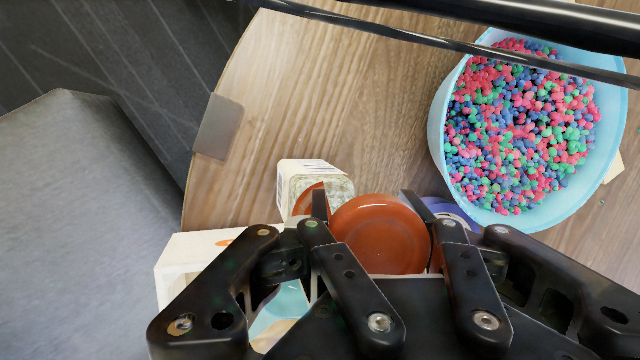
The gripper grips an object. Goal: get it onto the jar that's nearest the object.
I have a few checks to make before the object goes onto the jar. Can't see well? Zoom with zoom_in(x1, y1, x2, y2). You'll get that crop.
zoom_in(210, 130, 410, 330)
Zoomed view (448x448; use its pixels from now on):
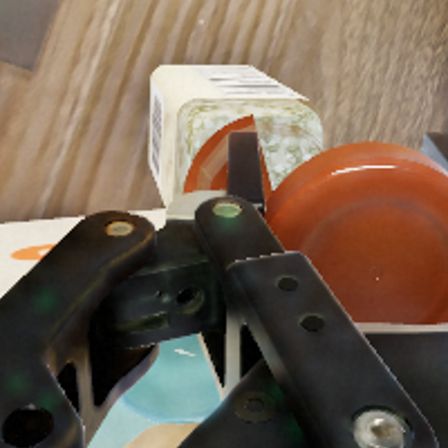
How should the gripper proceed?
Swing the object's rear end 12 deg right, pivoting on its leading end. Shift the object 7.5 mm left and 3.1 mm toward the bottom of the picture. Then slide it straight on.
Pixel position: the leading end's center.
(363, 247)
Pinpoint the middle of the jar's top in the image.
(276, 205)
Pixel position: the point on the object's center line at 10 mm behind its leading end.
(374, 270)
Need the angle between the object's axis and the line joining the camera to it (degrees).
27 deg
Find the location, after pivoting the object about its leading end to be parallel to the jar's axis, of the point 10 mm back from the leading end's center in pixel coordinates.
(385, 268)
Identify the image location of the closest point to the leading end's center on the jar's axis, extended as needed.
(328, 266)
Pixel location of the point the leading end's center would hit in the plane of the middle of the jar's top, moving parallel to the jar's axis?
(305, 191)
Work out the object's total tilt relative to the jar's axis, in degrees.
12 deg
